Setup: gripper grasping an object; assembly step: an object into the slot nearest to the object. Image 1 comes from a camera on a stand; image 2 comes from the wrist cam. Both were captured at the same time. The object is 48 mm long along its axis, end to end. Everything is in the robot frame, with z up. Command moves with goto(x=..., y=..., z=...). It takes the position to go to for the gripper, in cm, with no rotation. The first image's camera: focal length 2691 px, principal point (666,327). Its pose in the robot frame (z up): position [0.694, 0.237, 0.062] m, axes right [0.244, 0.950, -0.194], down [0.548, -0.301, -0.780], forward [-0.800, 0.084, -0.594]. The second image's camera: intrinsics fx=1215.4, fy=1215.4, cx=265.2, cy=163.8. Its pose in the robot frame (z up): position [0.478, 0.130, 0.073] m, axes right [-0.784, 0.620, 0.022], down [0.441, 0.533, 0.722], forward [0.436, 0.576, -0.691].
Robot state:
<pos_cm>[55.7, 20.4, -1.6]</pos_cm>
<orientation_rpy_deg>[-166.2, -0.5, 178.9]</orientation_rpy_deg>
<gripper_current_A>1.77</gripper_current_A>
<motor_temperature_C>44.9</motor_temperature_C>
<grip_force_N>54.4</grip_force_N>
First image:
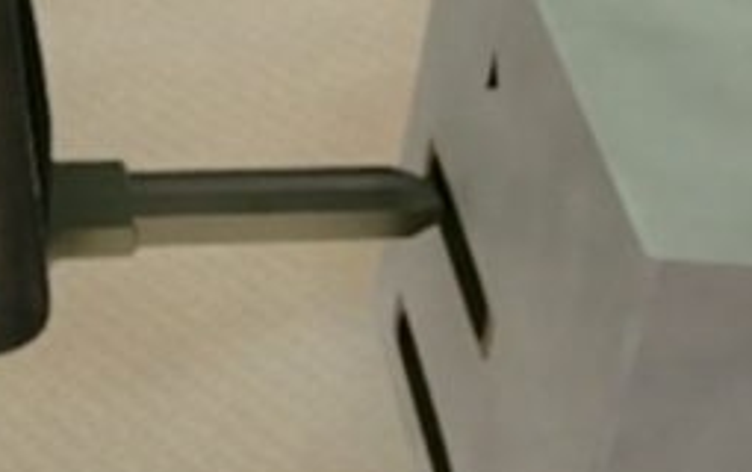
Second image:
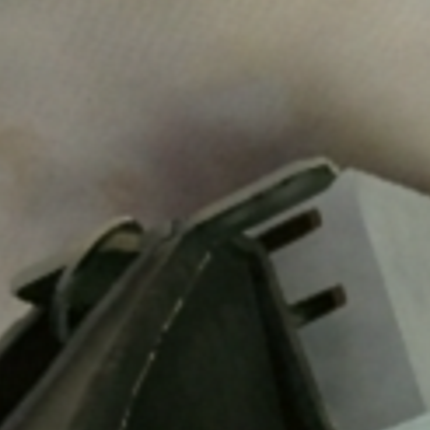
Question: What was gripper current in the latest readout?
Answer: 1.77 A
